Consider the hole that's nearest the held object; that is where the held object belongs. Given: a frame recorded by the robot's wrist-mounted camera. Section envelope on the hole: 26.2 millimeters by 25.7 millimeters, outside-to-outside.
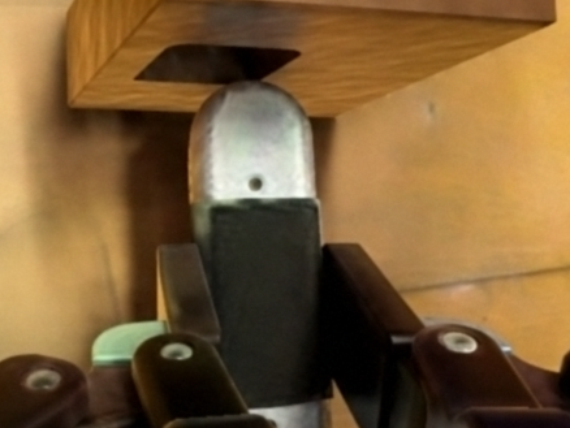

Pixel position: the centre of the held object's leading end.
(244, 95)
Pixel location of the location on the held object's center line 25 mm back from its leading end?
(250, 214)
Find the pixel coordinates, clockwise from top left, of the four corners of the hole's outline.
(130, 80), (171, 42), (309, 50), (251, 86)
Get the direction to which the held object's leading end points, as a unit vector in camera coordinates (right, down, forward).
[-0.03, -0.98, 0.18]
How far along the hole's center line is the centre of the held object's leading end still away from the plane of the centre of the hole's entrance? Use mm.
2.1 mm
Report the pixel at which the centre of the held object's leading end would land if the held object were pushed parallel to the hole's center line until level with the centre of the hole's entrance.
(243, 85)
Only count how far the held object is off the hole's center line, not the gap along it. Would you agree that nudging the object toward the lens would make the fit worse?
No
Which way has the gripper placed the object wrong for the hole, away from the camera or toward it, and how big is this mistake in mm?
Away from the camera, 16.2 mm.
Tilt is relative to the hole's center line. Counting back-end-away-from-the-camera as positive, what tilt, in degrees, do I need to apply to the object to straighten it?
5 degrees
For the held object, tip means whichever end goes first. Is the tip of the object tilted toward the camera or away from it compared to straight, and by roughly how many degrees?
Away from the camera, 5°
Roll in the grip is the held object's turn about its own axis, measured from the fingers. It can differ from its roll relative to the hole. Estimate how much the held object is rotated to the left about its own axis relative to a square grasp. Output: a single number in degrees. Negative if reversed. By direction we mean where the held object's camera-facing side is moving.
5
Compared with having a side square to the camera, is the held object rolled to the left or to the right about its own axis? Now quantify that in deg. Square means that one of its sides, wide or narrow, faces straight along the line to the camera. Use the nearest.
6 degrees right
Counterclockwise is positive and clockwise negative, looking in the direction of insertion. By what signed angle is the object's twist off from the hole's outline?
+18°
